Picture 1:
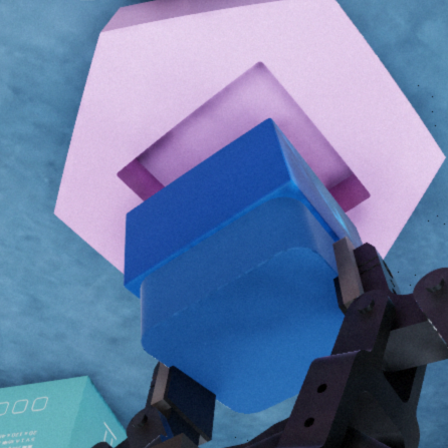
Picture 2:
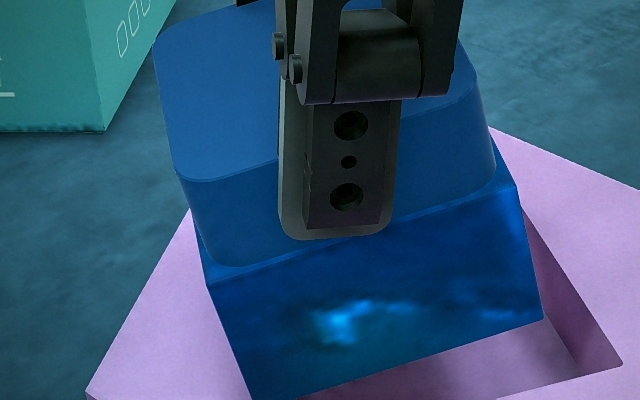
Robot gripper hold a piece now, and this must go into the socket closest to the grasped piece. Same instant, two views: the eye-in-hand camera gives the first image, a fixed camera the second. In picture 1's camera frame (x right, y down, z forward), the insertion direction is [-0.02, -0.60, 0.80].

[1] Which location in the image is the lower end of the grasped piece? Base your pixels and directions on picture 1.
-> (245, 221)

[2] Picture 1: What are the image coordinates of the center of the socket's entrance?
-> (245, 184)

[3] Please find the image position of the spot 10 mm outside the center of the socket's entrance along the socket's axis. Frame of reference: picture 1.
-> (245, 197)

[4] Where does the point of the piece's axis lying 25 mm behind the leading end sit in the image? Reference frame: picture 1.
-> (254, 265)

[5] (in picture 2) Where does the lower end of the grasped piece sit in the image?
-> (368, 271)

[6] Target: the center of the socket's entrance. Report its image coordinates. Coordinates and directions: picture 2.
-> (419, 306)

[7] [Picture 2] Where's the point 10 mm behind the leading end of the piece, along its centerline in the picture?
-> (359, 239)

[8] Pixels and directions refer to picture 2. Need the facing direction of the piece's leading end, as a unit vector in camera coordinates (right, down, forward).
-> [0.24, 0.75, 0.61]

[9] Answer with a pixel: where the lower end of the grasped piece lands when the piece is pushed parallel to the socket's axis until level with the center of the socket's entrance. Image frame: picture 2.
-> (371, 296)

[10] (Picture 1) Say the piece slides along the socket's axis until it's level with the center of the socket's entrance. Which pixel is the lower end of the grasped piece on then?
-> (245, 211)

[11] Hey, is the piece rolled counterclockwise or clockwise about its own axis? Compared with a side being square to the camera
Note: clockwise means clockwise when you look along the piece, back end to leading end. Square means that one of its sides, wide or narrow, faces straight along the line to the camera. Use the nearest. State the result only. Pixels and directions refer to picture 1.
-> counterclockwise

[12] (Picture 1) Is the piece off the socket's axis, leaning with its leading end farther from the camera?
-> no

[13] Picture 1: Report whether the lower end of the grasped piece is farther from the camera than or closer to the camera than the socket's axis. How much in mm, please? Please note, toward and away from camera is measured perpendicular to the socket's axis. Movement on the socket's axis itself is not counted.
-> 12.2 mm farther

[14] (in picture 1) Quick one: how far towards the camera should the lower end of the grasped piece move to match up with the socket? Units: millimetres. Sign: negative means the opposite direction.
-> 12.2

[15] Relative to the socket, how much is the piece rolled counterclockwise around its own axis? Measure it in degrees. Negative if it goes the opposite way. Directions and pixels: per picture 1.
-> -4

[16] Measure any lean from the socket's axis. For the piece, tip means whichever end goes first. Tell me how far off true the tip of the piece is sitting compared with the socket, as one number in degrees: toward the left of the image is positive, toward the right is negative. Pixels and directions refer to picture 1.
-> 6°

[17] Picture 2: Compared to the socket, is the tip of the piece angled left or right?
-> Right.

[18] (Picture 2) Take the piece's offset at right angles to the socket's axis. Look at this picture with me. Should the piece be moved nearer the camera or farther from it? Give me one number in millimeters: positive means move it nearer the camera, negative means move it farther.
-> +5.2 mm

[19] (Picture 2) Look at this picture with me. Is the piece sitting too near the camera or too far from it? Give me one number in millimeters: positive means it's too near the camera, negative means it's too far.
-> -5.2 mm
